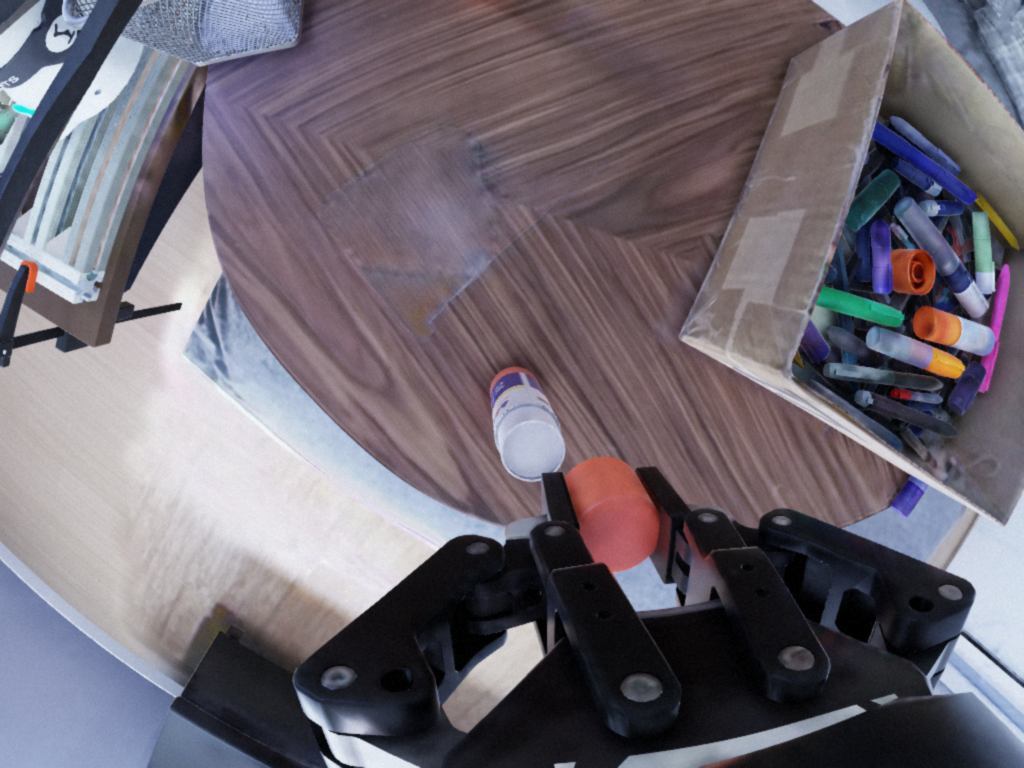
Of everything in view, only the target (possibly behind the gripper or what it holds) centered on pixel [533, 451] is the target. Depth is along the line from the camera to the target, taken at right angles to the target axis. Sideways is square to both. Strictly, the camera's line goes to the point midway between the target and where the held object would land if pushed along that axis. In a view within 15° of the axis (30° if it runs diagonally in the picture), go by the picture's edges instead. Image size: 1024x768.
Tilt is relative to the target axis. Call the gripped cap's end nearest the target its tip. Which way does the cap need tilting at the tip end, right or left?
Left

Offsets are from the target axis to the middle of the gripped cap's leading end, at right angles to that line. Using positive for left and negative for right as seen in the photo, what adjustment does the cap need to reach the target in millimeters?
+15.2 mm

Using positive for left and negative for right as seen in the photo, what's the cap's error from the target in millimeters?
-15.2 mm

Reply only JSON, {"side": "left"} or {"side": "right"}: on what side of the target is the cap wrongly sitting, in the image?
{"side": "right"}

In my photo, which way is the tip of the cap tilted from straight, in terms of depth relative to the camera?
Toward the camera

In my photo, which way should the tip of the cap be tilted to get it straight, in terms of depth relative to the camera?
Away from the camera

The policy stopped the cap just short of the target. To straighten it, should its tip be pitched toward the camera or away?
Its tip should be pitched away from the camera.

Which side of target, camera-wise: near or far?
Far.

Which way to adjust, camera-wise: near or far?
Near.

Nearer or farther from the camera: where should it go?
nearer
